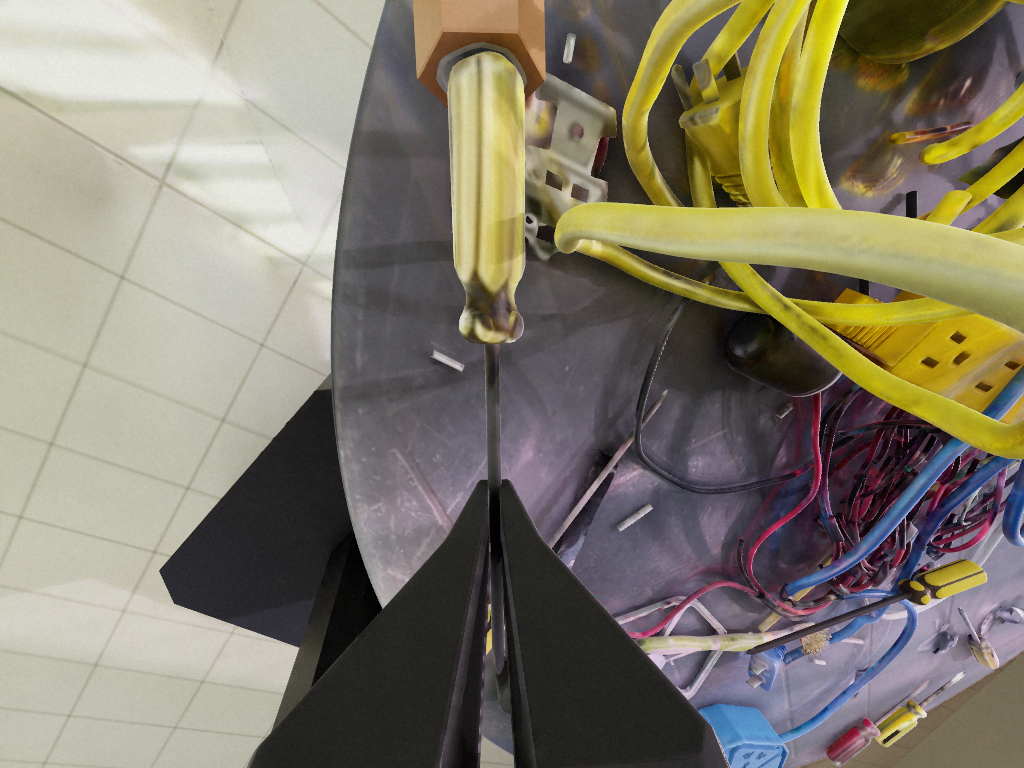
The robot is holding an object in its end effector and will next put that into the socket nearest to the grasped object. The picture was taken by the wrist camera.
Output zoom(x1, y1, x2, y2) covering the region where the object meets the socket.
zoom(220, 0, 670, 450)
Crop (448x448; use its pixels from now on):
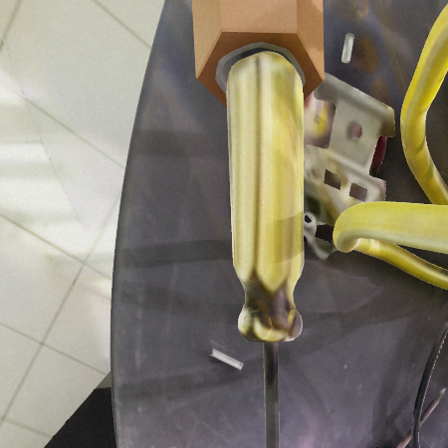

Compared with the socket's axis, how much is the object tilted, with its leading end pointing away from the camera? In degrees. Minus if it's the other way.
-4

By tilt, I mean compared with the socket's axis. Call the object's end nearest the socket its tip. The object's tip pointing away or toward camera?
toward

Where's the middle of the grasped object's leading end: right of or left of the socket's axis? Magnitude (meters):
Right, 0.0010 m

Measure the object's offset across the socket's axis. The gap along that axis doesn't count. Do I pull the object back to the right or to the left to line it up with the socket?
left

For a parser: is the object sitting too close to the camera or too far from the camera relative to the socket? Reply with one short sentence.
It is too close to the camera.

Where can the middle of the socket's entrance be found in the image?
(260, 80)

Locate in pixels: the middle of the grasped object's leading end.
(264, 65)

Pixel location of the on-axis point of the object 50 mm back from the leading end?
(269, 283)

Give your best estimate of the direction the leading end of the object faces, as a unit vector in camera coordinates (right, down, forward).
[-0.01, -0.98, -0.18]

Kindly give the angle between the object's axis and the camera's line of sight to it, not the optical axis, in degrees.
58°

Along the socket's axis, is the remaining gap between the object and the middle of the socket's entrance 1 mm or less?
Yes

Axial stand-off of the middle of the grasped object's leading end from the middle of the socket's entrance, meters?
0.0002 m

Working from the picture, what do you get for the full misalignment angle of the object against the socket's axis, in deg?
4°

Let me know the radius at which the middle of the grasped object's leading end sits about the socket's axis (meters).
0.0051 m
